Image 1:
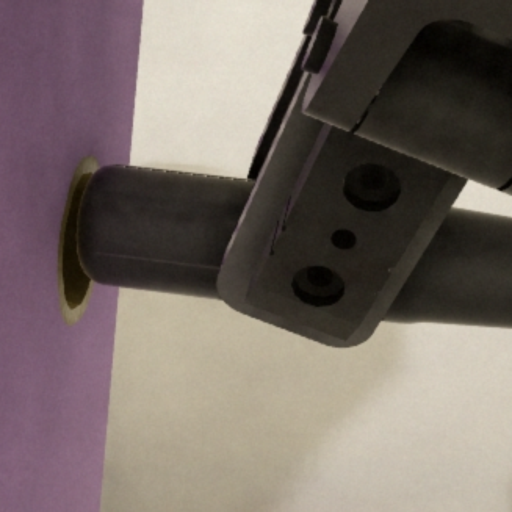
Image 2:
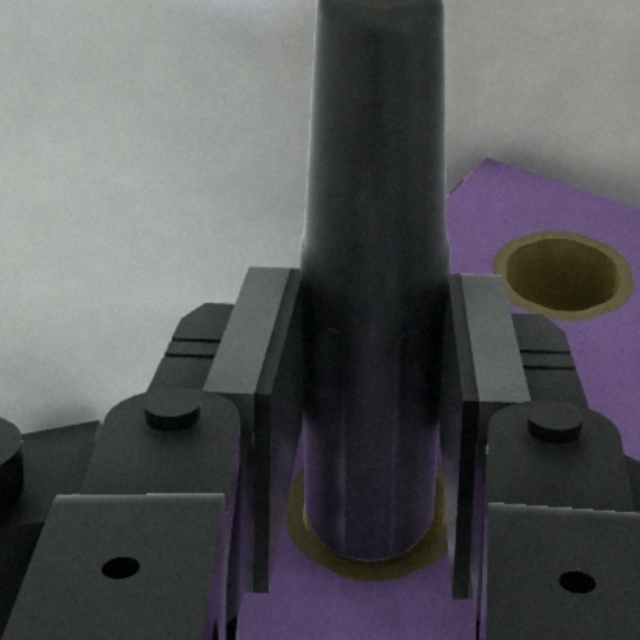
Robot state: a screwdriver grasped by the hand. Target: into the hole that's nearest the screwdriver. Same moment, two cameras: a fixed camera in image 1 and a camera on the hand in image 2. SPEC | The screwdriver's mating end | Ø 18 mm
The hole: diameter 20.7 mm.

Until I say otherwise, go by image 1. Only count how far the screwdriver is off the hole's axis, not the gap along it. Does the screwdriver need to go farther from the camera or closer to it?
Farther from the camera, by 1.5 mm.
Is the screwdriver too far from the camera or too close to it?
Too close to the camera, by 1.5 mm.
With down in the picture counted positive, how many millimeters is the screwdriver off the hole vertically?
-2.9 mm
